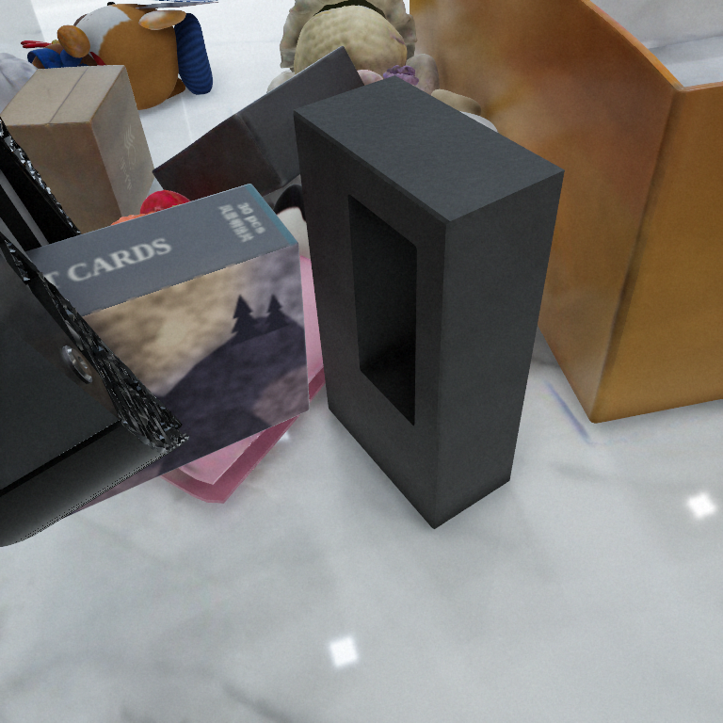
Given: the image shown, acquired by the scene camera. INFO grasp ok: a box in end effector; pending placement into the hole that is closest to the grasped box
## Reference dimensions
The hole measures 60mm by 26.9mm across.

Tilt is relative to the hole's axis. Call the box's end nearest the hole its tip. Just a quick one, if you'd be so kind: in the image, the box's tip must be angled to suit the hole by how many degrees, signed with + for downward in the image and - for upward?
-4°
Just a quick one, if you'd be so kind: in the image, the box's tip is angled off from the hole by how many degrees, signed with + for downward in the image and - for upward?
+4°
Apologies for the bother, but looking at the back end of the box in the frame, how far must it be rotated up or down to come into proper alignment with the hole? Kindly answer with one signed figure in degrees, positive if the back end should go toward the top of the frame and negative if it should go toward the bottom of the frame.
-4°
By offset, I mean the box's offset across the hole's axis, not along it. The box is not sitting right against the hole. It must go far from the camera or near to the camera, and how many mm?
Far from the camera, by 2 mm.
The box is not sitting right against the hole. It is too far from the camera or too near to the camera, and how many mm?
Too near to the camera, by 2 mm.
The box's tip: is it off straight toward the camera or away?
Toward, by 2°.
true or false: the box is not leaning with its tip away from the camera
true
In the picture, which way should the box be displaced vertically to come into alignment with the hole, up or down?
Down
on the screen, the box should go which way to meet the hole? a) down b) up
a
